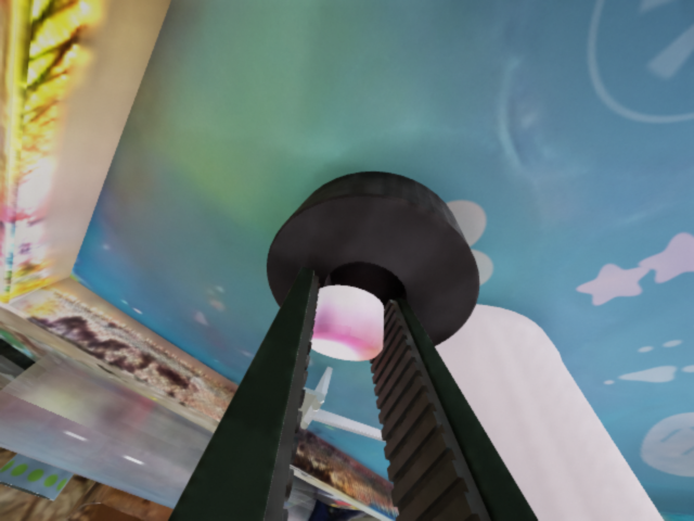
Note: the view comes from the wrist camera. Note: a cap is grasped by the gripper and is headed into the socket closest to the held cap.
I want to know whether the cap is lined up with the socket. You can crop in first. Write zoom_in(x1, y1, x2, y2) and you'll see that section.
zoom_in(270, 200, 450, 380)
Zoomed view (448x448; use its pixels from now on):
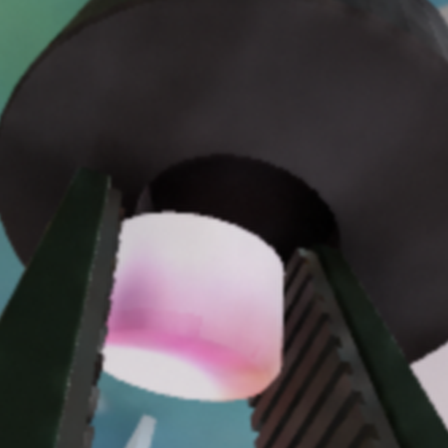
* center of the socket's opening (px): (235, 239)
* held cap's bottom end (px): (193, 264)
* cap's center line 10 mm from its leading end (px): (184, 327)
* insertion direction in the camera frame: [0.18, -0.56, 0.81]
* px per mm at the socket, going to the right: 6.3
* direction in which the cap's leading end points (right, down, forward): [0.14, -0.76, 0.64]
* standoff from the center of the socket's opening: 6.5 mm
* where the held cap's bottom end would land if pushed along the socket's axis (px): (200, 235)
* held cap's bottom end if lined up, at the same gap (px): (230, 269)
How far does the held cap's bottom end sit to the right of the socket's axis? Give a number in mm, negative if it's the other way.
-5.6
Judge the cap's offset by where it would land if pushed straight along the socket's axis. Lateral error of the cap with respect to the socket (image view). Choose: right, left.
Left
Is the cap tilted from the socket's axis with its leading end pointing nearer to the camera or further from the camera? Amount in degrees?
15° nearer
